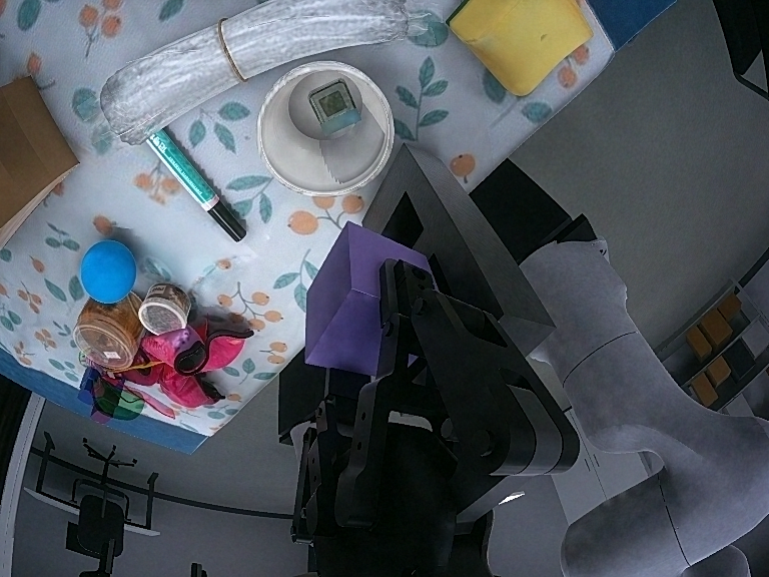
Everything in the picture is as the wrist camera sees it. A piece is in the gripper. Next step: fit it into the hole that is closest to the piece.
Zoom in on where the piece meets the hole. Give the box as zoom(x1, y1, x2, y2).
zoom(260, 240, 480, 460)
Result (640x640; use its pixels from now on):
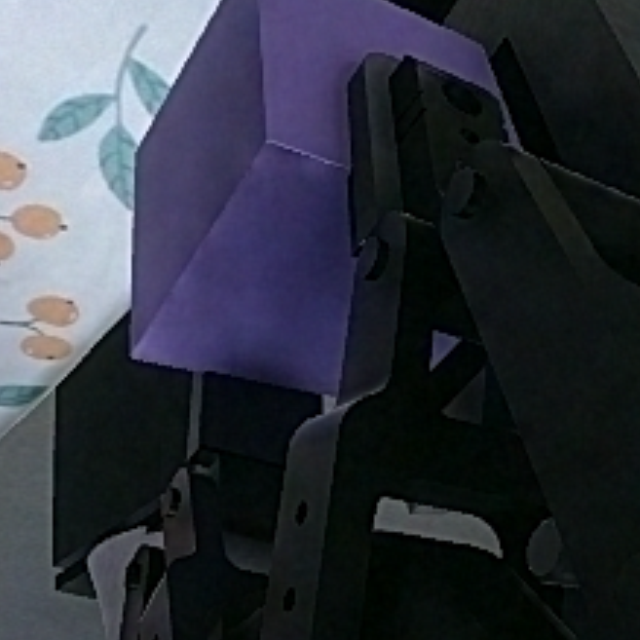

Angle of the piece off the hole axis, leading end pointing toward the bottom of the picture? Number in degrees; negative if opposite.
4

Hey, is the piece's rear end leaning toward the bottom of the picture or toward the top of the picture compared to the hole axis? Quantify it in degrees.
Up, 4 degrees

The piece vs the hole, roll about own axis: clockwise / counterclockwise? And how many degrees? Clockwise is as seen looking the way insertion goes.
Clockwise, 1 degree

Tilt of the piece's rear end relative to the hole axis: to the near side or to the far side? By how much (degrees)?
Near side, 1 degree

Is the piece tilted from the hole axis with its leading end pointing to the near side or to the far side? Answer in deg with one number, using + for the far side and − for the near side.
1
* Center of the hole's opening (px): [468, 230]
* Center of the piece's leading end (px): [444, 224]
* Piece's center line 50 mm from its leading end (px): [188, 147]
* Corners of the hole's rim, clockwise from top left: [507, 33], [596, 243], [425, 427], [378, 220]
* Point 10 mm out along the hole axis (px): [422, 220]
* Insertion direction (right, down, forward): [0.89, 0.22, 0.41]
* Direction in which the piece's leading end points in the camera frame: [0.86, 0.28, 0.41]
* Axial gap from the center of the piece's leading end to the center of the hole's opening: 5 mm
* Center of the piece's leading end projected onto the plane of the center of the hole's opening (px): [467, 229]
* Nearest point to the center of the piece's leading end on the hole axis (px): [445, 225]
